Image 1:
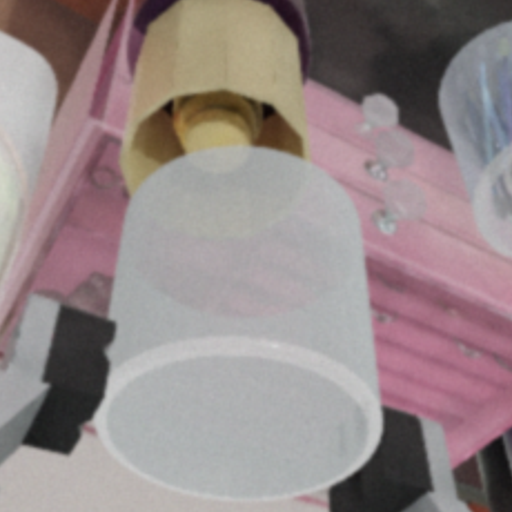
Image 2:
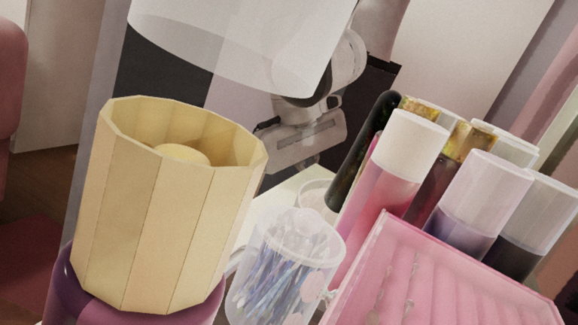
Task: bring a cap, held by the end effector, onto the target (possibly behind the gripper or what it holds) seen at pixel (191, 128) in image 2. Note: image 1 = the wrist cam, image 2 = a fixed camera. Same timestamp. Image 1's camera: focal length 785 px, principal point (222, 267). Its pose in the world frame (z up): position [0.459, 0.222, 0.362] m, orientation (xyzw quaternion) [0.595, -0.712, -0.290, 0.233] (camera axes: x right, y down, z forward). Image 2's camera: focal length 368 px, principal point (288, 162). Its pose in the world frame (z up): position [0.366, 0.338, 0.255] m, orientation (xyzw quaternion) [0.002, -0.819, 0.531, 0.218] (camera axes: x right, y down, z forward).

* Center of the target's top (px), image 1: (216, 169)
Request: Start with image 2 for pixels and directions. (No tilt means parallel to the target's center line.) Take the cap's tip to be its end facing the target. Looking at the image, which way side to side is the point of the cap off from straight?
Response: Left
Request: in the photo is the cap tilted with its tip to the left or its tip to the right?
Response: left
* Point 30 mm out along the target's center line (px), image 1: (214, 261)
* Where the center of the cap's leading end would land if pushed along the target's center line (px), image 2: (205, 126)
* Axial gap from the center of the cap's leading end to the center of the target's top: 20.3 mm
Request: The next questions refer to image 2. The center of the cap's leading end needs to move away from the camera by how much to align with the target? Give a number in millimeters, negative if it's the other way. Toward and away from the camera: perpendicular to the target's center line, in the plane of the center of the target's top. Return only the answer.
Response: -5.3
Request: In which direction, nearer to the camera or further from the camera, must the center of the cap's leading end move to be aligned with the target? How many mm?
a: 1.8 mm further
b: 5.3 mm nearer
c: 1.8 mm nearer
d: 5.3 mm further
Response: b
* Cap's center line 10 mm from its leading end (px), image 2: (241, 17)
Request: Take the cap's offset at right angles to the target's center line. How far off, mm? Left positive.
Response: -3.4 mm
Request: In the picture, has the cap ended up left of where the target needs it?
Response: No
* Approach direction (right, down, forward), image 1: [0.01, -0.69, 0.72]
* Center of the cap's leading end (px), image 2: (227, 55)
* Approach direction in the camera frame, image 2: [-0.36, 0.87, 0.34]
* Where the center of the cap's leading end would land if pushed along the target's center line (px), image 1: (241, 180)
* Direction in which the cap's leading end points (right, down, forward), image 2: [-0.41, 0.84, 0.36]
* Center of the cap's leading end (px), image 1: (241, 240)
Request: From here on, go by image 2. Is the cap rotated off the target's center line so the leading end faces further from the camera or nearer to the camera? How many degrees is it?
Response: 2.1° further
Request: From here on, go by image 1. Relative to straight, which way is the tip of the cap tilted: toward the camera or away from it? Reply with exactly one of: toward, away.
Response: toward
